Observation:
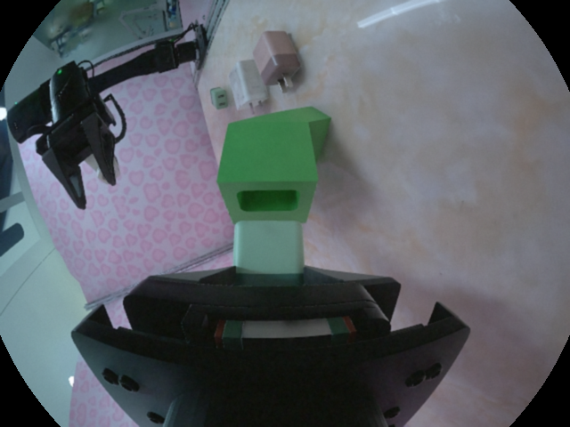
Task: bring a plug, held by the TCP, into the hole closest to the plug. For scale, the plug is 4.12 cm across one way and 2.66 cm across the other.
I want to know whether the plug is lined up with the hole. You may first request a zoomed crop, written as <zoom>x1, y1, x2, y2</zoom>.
<zoom>200, 150, 340, 290</zoom>
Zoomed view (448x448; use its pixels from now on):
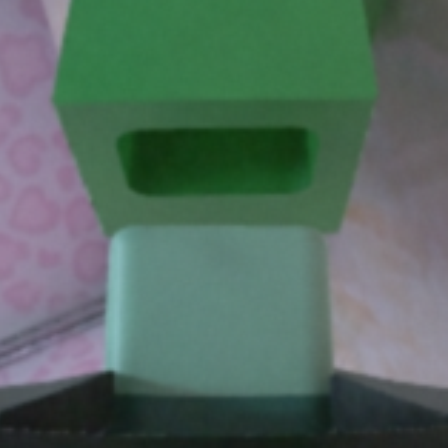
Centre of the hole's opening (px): [218, 164]
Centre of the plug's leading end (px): [219, 244]
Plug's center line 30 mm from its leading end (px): [219, 394]
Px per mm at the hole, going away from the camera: 2.4
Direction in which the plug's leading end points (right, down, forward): [-0.02, -0.92, 0.38]
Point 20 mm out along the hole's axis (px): [218, 248]
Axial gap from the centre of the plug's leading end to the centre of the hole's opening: 1.99 cm
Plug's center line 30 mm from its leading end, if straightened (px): [221, 392]
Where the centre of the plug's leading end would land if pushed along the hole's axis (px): [218, 160]
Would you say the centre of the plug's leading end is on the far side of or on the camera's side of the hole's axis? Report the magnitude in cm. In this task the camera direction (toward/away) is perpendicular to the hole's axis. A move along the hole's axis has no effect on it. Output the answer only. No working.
Camera's side, 0.16 cm
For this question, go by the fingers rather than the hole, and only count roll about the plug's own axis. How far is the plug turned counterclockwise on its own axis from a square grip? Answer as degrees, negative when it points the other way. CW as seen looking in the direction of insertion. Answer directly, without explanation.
0
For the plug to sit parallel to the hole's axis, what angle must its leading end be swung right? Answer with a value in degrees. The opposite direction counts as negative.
-1
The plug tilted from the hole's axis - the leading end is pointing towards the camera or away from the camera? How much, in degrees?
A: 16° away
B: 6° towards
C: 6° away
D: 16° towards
B
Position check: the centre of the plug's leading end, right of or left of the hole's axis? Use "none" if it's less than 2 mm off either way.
none
